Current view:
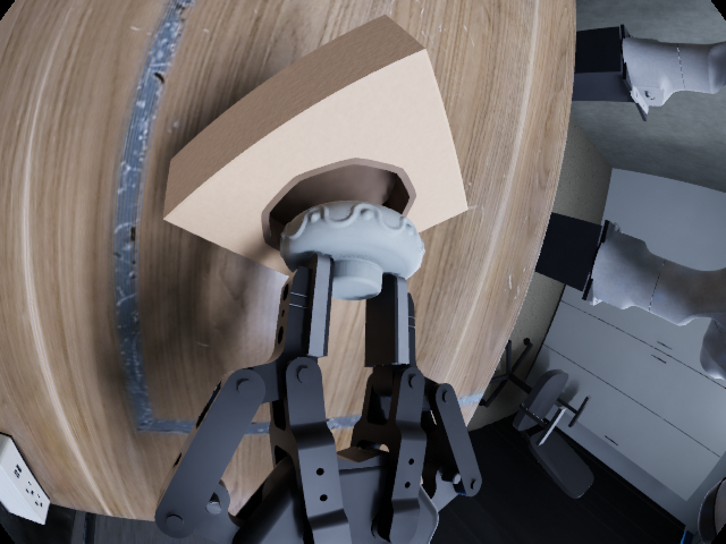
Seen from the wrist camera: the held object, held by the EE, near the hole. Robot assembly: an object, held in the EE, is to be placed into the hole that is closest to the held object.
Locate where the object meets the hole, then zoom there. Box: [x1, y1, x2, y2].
[190, 70, 490, 370]
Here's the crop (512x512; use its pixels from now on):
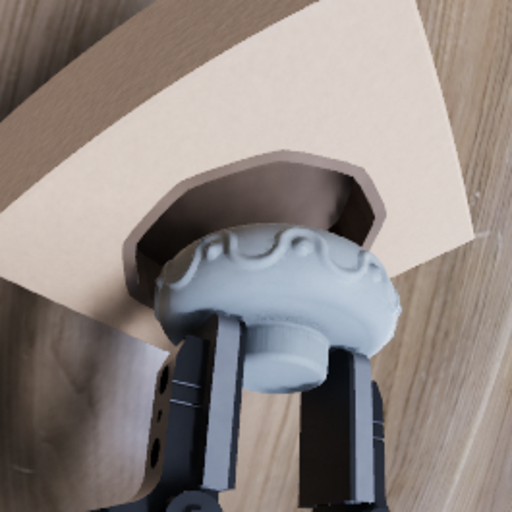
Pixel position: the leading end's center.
x=277, y=283
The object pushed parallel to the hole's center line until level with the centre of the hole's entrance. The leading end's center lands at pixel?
x=267, y=252
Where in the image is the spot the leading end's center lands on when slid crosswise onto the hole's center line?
x=267, y=284
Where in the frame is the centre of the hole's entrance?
x=257, y=252
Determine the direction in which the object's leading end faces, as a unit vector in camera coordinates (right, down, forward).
[0.02, -0.91, 0.40]
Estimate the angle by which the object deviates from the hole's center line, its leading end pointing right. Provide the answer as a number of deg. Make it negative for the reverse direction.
18
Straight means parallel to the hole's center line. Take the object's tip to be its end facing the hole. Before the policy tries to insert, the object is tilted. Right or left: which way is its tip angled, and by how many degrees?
Right, 18 degrees
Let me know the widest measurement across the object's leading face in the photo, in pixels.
213 px
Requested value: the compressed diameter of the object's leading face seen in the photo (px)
111 px
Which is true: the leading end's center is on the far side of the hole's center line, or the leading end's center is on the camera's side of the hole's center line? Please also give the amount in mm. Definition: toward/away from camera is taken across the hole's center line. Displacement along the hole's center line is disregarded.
far side, 1.3 mm
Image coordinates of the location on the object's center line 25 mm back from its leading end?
x=273, y=373
